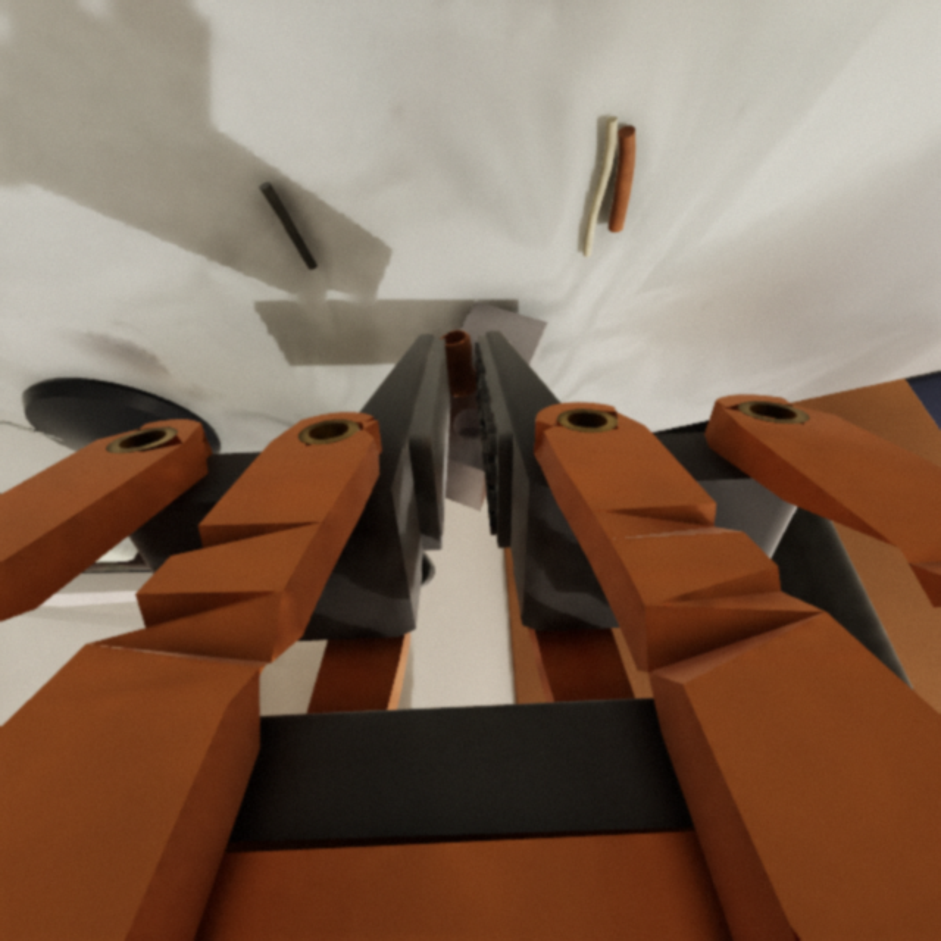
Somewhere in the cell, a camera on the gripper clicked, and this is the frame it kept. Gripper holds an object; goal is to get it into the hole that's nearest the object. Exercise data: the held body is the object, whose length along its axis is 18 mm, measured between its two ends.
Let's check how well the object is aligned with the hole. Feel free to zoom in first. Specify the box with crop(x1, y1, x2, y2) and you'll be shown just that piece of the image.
crop(380, 330, 540, 490)
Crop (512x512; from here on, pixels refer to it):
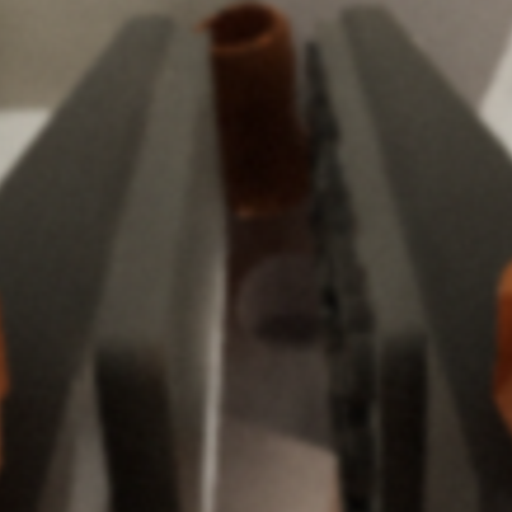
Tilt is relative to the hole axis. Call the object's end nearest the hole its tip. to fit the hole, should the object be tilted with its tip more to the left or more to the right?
left
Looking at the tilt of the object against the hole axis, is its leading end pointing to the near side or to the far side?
near side
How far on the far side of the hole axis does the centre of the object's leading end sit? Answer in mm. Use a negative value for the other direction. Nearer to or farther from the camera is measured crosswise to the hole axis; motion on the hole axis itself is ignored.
9
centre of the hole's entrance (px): (294, 298)
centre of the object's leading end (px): (271, 194)
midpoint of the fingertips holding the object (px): (263, 145)
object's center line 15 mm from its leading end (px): (245, 52)
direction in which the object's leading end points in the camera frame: [0.14, 0.63, 0.76]
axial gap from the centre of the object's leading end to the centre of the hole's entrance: 4 mm
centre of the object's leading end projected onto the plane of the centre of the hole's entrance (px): (271, 218)
